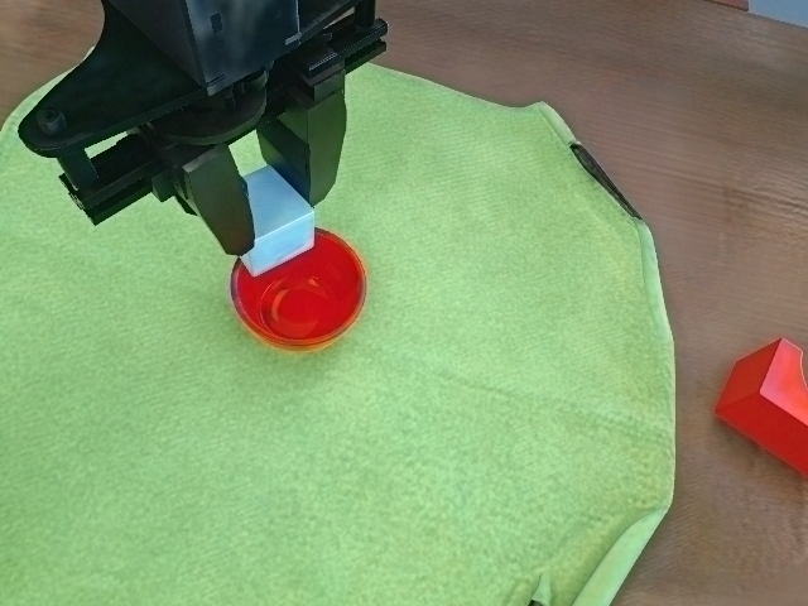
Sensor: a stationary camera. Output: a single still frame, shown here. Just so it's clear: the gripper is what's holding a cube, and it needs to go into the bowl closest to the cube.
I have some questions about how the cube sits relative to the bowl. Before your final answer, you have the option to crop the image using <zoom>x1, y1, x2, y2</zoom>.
<zoom>80, 80, 410, 410</zoom>
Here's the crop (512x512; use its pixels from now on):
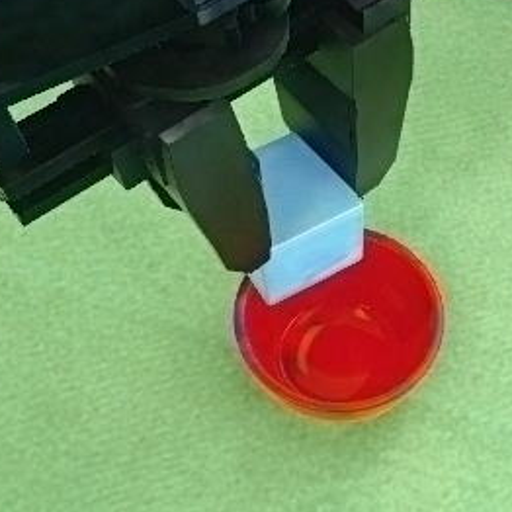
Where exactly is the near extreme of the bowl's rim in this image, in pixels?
[344, 401]
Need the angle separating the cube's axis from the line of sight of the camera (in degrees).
31 degrees
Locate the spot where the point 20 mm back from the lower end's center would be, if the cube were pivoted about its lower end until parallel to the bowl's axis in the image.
[287, 196]
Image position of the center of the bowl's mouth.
[340, 314]
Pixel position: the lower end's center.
[290, 245]
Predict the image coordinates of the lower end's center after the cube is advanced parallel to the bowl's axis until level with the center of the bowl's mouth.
[291, 252]
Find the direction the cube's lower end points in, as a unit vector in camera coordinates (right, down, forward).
[-0.14, 0.42, 0.90]
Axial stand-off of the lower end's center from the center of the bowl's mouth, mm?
3.1 mm
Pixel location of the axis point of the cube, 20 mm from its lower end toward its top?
[285, 196]
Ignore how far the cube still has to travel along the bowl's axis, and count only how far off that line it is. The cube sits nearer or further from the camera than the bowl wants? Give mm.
Further, 16.2 mm.
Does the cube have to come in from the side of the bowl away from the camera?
Yes
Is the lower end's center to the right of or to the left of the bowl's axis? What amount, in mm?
left, 10.7 mm
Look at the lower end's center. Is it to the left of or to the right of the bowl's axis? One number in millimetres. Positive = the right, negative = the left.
-10.7
